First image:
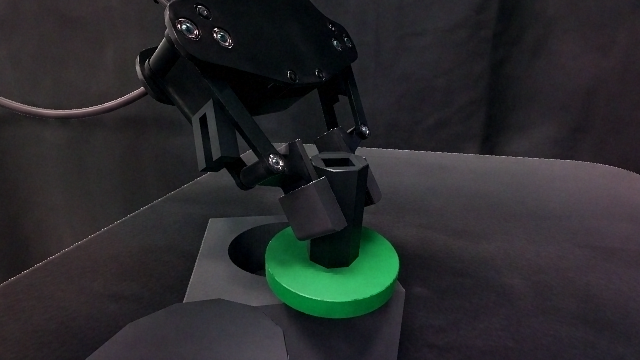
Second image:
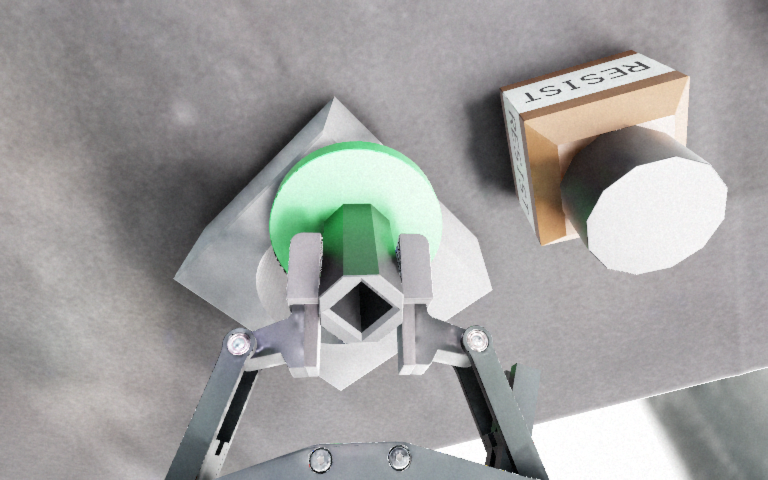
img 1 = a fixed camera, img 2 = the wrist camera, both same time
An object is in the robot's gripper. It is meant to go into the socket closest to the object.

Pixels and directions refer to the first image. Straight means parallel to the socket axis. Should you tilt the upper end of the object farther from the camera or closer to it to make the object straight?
farther
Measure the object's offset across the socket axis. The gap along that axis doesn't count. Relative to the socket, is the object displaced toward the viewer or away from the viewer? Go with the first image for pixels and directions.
Toward the viewer
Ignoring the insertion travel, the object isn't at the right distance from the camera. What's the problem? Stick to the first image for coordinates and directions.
It's too close to the camera.
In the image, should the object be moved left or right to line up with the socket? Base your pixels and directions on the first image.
Left
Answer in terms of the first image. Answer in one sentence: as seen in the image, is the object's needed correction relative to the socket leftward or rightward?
Its needed correction is leftward.
